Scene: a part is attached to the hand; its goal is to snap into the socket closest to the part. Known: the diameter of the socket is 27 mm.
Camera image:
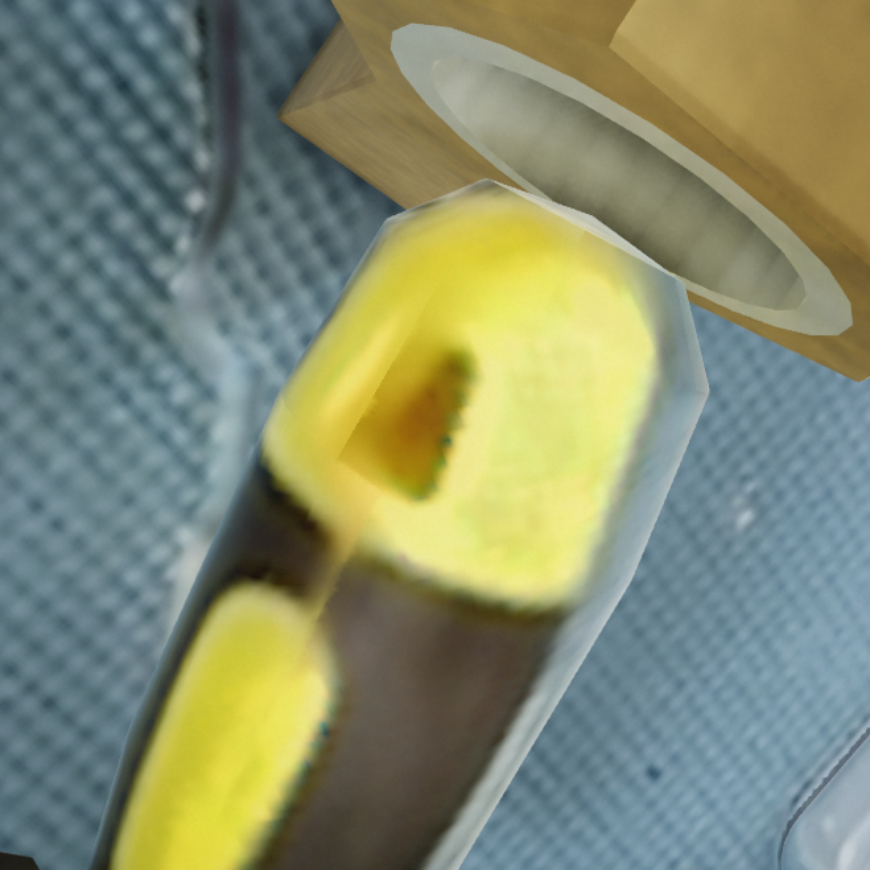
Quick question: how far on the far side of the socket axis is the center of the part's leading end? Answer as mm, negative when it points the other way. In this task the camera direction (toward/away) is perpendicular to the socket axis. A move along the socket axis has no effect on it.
0

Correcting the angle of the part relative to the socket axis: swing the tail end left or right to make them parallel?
left

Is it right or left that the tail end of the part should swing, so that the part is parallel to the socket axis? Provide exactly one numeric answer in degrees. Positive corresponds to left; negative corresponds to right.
6

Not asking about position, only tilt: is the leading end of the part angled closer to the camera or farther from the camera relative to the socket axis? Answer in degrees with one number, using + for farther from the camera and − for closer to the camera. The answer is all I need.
-11

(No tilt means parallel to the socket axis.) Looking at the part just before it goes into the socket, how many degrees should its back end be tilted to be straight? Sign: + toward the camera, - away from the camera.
+11°
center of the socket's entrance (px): (612, 190)
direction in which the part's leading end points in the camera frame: [0.45, -0.88, -0.15]
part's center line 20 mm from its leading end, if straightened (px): (412, 493)
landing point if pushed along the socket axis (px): (609, 188)
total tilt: 12 degrees
